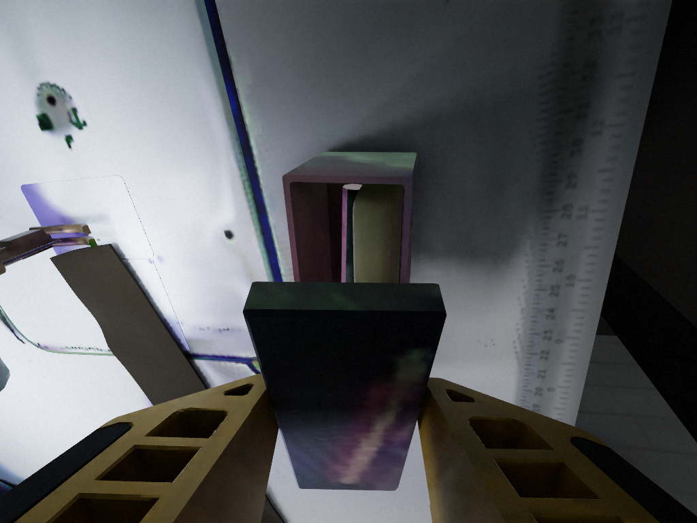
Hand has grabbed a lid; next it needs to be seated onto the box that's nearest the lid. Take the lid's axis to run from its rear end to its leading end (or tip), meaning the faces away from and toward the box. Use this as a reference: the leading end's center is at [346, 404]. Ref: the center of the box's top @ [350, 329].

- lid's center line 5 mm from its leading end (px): [346, 422]
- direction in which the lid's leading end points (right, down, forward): [0.02, -0.65, 0.76]
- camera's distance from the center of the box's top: 10.7 cm
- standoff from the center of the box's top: 16 mm
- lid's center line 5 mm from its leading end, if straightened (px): [343, 419]

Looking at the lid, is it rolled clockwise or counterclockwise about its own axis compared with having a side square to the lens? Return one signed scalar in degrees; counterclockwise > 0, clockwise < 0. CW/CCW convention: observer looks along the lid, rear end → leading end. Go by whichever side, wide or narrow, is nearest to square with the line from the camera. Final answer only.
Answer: +1

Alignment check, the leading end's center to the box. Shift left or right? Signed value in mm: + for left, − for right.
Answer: +5

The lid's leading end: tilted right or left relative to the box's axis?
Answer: left

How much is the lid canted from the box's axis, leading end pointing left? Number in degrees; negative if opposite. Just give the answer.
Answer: +13

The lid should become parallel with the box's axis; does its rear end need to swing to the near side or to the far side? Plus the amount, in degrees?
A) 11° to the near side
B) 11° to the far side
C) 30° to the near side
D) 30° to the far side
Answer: A

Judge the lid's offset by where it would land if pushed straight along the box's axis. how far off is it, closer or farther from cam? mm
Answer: farther, 13 mm

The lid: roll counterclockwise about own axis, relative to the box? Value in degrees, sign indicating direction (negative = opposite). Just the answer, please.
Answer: -3

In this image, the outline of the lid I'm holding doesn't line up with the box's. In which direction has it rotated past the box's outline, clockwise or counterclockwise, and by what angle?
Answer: Clockwise, 3°.
